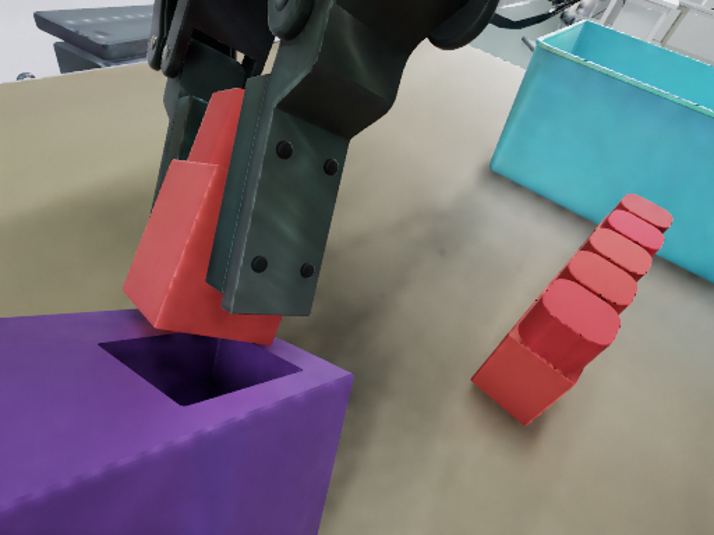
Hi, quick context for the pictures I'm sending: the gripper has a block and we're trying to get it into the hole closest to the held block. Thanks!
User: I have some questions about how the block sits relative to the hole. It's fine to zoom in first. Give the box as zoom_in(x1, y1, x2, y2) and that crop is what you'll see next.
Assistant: zoom_in(0, 105, 430, 535)
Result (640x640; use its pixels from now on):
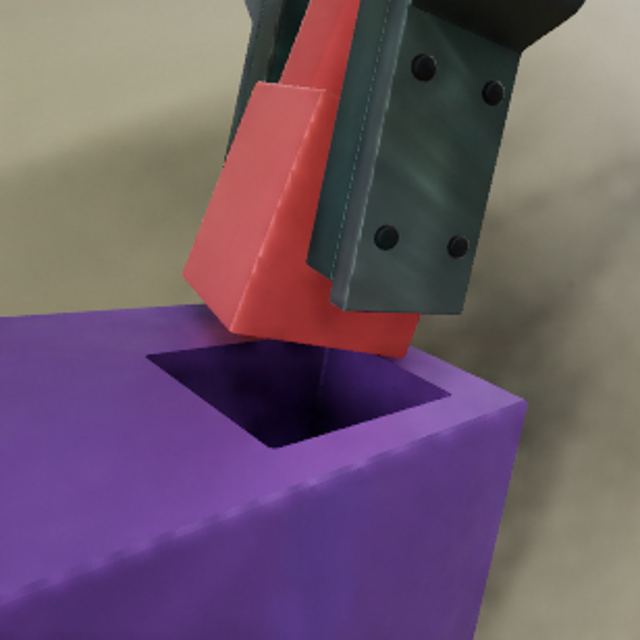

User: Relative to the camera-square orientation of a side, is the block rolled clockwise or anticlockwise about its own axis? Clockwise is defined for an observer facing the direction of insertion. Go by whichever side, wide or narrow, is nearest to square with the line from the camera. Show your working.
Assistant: Across its leading end, its midline runs from (202,300) to (367,330)
Square to the camera, that would run from (201,290) to (376,341)
So it's rolled about 26° anticlockwise
Answer: Anticlockwise

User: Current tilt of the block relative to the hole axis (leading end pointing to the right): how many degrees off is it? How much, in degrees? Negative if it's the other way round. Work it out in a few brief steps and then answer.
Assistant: Leading end at (293,317)
10 mm back along its center line: (312,266)
If it were straight, that would be at (302,264)
The difference has a component of 10.0 px to the right
At about 5.81 px/mm, that's 10.0 / 5.81 = 1.7 mm
Its back end leans asin(1.7 / 10) = 10° that way, so its leading end points to the left
Answer: -10

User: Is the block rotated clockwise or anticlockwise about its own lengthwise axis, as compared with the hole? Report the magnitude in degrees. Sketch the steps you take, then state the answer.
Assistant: Across its leading end, its midline runs from (202,300) to (367,330)
Matched to the hole, that would run from (211,308) to (356,323)
So it's rolled about 14° clockwise
Answer: 14° clockwise

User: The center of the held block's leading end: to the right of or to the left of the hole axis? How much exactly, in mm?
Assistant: 4.0 mm left

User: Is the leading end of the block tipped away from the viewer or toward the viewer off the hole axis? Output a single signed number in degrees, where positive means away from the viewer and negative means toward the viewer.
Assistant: -4

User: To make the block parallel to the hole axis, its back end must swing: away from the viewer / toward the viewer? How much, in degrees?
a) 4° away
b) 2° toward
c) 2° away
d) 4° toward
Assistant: d

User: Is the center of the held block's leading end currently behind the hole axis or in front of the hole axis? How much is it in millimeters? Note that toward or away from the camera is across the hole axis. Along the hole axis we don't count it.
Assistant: 18.7 mm behind

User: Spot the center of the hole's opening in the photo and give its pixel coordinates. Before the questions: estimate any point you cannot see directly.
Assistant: (307,376)

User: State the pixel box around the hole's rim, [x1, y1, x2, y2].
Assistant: [142, 331, 454, 450]

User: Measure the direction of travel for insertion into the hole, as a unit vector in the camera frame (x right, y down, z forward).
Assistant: [-0.22, 0.97, 0.12]

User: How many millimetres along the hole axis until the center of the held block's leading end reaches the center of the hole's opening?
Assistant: 3.4 mm

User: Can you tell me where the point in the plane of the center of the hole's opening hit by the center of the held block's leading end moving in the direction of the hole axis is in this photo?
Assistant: (289,334)

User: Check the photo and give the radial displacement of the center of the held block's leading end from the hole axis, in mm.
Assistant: 19.1

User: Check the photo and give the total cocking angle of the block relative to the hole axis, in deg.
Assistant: 11
